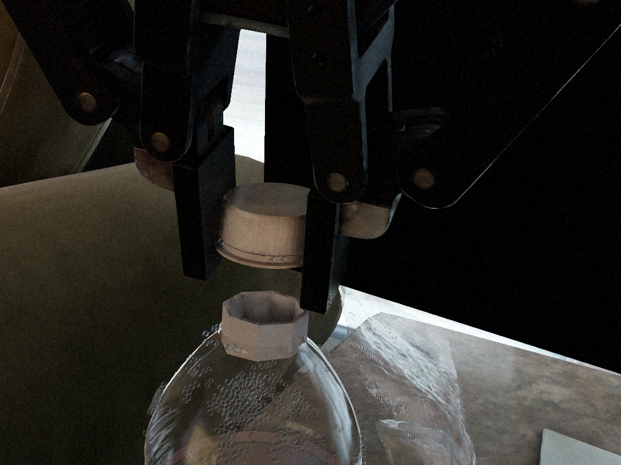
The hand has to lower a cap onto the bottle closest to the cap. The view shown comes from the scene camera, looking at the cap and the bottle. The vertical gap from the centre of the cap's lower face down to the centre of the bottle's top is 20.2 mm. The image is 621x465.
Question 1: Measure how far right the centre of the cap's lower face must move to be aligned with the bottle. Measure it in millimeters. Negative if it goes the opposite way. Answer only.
-0.3

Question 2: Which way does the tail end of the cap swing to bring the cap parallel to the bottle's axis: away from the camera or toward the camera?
away

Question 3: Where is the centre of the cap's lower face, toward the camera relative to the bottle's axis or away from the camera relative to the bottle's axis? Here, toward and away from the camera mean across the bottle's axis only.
toward

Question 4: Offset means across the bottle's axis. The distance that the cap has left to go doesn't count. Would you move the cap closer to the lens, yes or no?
No
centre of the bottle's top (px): (266, 307)
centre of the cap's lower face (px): (271, 246)
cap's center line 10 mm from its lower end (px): (273, 211)
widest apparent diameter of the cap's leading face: 113 px
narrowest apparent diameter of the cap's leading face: 44 px
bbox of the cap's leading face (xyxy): [214, 225, 327, 270]
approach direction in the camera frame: [-0.08, 0.95, 0.30]
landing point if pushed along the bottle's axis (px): (266, 314)
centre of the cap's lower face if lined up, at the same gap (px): (270, 240)
